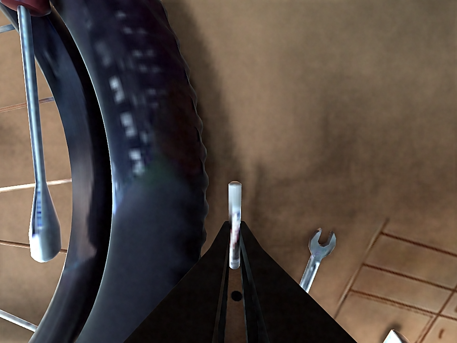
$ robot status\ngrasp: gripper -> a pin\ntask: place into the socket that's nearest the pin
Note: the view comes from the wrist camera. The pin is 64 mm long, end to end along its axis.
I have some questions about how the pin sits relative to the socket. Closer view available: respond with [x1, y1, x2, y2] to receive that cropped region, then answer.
[170, 220, 270, 320]
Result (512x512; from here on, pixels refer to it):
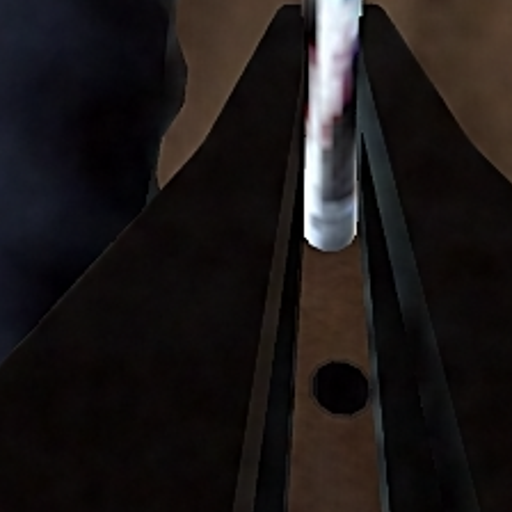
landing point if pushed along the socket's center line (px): [318, 373]
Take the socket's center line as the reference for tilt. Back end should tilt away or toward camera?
away
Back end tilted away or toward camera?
toward
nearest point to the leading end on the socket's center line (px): [353, 243]
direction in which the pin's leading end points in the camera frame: [0.01, 0.93, 0.36]
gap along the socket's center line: 22.7 mm
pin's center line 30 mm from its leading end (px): [330, 57]
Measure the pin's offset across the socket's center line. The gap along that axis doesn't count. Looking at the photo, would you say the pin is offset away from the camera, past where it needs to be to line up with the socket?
Yes
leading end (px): [329, 231]
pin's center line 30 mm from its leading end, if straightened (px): [345, 29]
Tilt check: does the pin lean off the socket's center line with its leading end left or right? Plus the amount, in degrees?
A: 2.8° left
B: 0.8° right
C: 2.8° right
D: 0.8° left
C
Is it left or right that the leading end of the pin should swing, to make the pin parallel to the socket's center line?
left
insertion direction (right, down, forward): [-0.07, 0.98, 0.17]
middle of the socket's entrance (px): [340, 387]
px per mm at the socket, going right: 7.2
